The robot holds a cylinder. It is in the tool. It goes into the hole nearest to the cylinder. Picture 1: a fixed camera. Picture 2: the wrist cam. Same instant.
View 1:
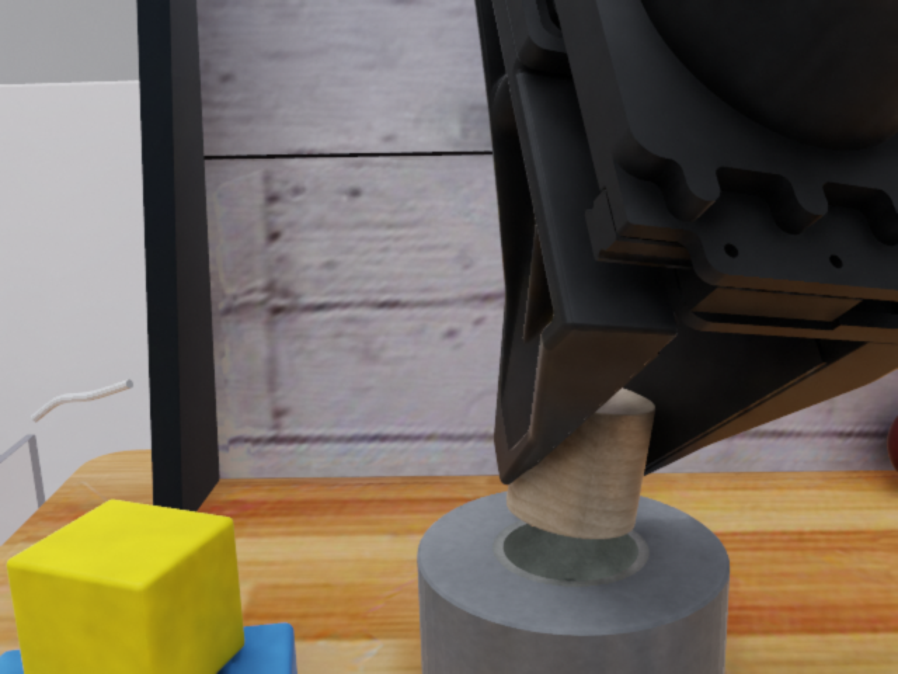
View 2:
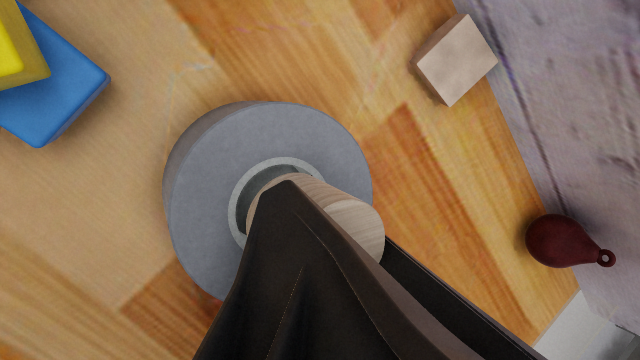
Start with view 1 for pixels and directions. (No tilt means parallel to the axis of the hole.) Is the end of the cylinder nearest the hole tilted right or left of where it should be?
left

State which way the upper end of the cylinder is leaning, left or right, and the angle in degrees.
Right, 8.6 degrees

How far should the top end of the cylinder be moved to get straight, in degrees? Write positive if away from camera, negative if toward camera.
-4.4°
